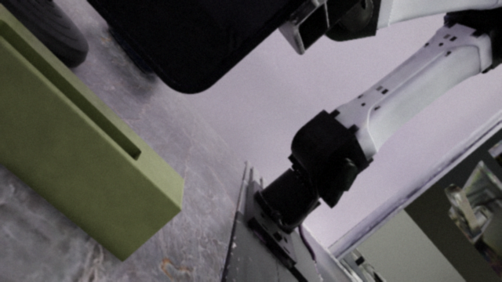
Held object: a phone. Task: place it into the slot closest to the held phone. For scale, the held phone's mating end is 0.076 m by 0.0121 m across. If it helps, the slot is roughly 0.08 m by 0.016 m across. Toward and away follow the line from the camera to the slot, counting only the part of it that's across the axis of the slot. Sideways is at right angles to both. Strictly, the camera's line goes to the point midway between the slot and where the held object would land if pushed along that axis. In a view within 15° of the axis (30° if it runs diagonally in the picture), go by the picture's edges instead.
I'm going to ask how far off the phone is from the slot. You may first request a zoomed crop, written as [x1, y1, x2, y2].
[0, 0, 260, 260]
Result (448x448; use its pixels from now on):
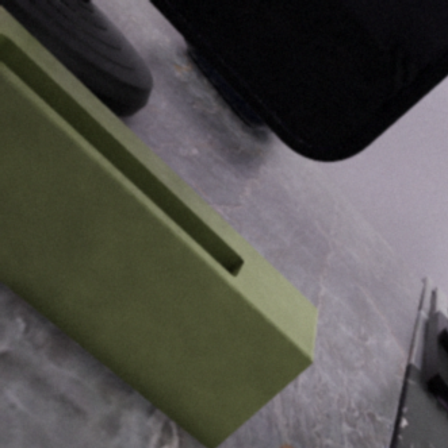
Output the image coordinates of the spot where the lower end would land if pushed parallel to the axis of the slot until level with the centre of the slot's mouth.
[126, 157]
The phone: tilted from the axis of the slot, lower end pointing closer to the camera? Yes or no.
No
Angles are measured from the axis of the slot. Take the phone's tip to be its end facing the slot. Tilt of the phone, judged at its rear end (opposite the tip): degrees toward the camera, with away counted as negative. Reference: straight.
7°
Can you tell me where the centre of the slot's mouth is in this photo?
[122, 159]
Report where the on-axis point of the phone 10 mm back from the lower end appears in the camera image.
[248, 42]
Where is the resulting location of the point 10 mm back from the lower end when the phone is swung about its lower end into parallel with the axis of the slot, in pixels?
[249, 42]
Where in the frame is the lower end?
[220, 69]
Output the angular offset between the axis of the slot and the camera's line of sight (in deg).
71
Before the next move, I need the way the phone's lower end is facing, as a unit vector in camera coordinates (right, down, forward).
[-0.76, 0.62, 0.20]
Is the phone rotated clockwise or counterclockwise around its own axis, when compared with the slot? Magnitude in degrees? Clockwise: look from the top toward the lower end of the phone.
2° clockwise
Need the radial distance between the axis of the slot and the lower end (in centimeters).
0.28
